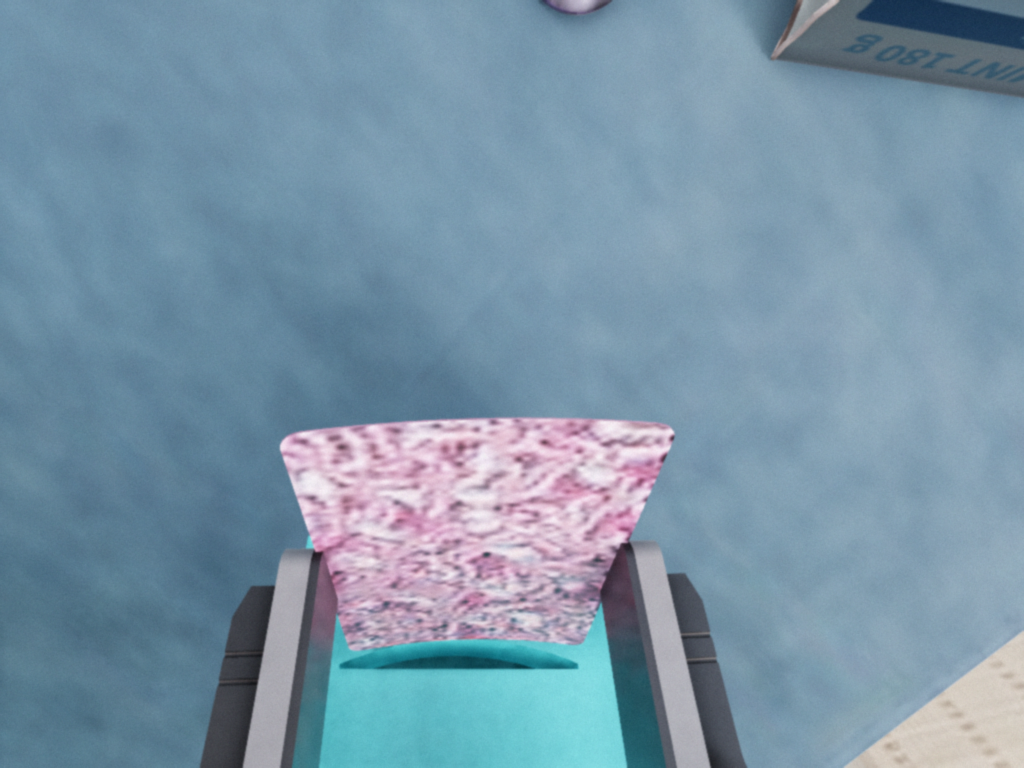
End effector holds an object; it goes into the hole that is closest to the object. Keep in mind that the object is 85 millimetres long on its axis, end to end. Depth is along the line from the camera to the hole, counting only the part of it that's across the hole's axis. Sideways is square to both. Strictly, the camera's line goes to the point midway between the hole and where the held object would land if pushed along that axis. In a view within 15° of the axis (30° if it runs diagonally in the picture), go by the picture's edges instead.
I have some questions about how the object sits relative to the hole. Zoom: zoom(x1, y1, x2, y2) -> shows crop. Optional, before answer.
zoom(250, 308, 710, 768)
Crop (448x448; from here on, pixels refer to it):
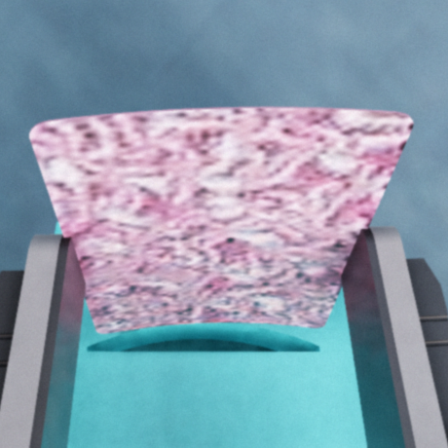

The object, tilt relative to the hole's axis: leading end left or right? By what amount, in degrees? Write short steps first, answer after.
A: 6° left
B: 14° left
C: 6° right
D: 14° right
Leading end at (212, 326)
50 mm back along its center line: (219, 230)
If it were straight, that would be at (250, 237)
The difference has a component of 30.7 px left
At about 5.44 px/mm, that's 30.7 / 5.44 = 5.6 mm
Its rear end leans asin(5.6 / 50) = 6° that way, so its leading end points right
Answer: C

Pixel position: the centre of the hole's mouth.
(207, 336)

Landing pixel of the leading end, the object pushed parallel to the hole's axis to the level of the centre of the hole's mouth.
(207, 338)
